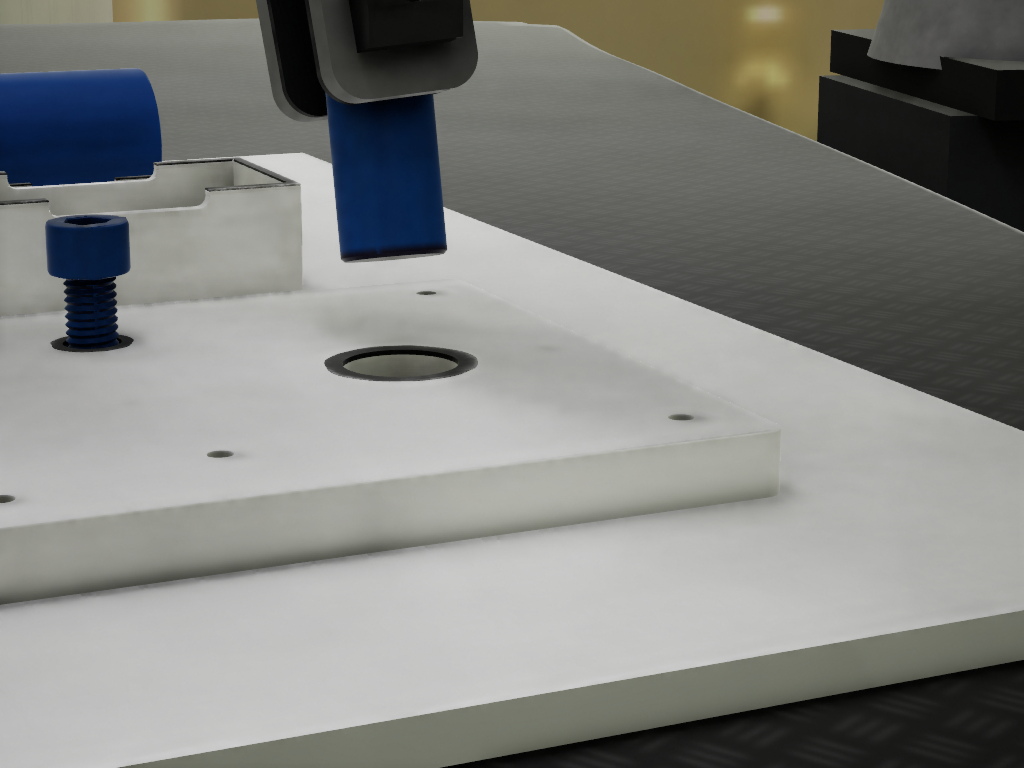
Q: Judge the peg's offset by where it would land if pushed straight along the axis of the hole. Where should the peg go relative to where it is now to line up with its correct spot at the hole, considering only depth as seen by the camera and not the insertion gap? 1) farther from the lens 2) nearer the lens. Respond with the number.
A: 2

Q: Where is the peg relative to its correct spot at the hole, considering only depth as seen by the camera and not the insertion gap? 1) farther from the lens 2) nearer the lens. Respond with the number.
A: 1

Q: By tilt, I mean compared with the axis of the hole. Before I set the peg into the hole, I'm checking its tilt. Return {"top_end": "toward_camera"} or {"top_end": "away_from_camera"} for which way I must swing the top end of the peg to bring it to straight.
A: {"top_end": "toward_camera"}

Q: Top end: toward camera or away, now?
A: away

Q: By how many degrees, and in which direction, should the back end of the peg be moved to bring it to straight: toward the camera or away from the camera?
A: 12.8°, toward the camera

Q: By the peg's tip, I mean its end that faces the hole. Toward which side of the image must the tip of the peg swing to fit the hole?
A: Left

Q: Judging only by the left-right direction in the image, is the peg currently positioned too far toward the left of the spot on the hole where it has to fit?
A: Yes

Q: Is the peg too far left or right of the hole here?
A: left

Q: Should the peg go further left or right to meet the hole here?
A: right
